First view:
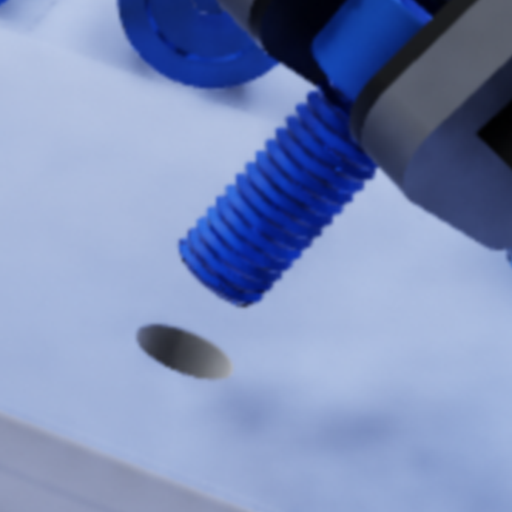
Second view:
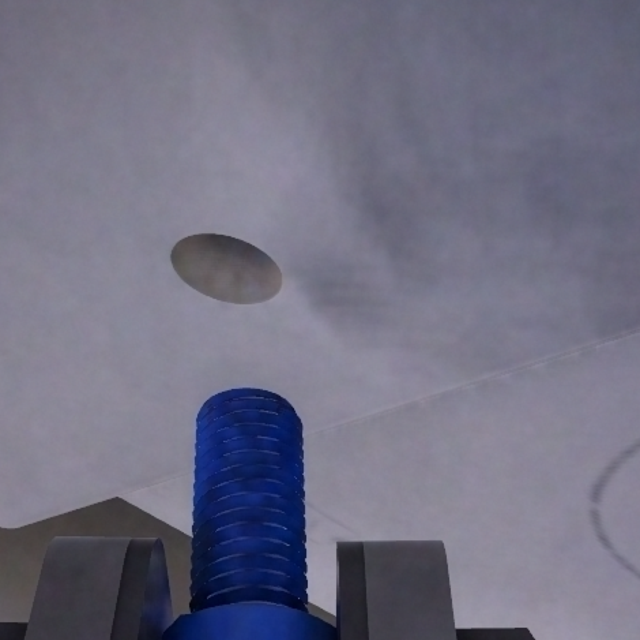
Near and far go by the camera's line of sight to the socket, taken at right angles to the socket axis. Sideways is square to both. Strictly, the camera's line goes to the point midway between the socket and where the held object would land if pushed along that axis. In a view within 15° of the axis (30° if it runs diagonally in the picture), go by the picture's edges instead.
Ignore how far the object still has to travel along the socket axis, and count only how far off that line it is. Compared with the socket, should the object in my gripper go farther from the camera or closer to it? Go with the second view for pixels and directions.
It should go closer to the camera.
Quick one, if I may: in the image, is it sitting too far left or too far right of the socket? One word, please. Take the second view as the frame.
right
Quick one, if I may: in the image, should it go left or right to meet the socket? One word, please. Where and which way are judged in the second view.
left
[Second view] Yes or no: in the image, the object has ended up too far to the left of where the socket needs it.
No
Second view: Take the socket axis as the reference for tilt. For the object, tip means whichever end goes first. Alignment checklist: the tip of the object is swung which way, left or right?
left
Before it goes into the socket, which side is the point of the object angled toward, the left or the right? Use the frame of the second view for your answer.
It's angled toward the left.
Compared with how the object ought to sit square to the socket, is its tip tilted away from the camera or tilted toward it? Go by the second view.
Away from the camera
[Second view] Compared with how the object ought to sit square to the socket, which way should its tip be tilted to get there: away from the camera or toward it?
Toward it
